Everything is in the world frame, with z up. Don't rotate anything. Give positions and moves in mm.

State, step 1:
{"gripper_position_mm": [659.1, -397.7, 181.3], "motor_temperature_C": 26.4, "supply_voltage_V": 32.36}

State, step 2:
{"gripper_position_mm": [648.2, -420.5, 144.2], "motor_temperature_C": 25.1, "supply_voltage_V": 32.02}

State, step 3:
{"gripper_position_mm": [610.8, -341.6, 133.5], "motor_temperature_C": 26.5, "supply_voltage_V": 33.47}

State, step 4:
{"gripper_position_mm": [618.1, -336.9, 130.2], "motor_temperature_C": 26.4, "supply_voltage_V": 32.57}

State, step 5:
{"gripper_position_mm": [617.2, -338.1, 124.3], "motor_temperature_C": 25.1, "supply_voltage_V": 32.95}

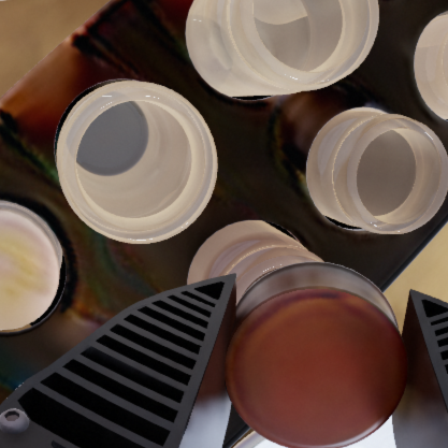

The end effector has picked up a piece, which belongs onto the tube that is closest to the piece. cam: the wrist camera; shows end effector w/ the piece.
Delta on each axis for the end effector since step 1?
[-41.9, 59.6, -57.0]
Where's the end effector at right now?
[617.2, -338.1, 124.3]
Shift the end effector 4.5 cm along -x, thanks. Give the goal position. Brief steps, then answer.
Now at [617.2, -338.1, 124.3]
Move by [-45.0, 0.0, 0.0]
x: 617.2 - 45.0 = 572.2
y: -338.1 + 0.0 = -338.1
z: 124.3 + 0.0 = 124.3
So: [572.2, -338.1, 124.3]
